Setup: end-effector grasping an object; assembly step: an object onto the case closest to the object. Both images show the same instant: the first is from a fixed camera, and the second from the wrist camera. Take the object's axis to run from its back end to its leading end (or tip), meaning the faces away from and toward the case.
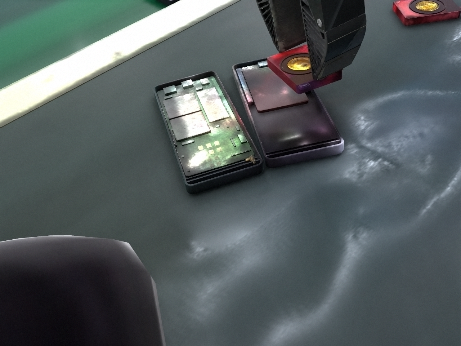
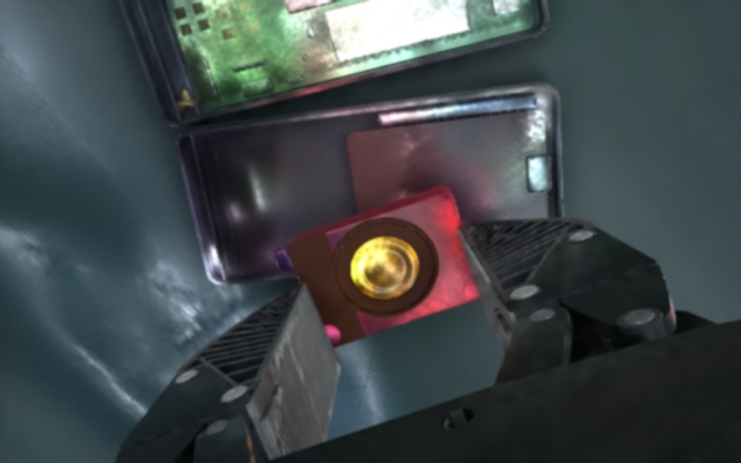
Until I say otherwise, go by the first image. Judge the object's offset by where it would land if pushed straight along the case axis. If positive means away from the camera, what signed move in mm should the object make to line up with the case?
-7.4 mm
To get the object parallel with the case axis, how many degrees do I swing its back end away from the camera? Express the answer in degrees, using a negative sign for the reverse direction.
-4
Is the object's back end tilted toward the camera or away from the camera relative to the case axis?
Away
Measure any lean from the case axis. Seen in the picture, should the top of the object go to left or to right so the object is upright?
right
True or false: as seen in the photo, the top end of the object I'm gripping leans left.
True
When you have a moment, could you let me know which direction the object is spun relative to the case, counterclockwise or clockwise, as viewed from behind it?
Counterclockwise
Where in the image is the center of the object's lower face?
(303, 72)
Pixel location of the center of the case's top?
(281, 99)
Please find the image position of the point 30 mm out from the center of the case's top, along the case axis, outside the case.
(280, 62)
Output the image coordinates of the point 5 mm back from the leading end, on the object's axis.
(303, 65)
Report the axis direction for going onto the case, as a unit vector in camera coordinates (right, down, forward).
[0.11, 0.70, 0.70]
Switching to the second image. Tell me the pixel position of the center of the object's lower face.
(385, 263)
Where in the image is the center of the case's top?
(370, 192)
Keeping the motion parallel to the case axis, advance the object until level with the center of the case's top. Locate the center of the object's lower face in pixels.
(387, 243)
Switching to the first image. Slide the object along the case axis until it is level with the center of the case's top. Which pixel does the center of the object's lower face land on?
(303, 92)
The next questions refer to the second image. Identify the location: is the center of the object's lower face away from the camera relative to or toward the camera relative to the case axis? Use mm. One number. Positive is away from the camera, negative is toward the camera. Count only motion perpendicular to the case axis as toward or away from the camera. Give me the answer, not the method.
15.0
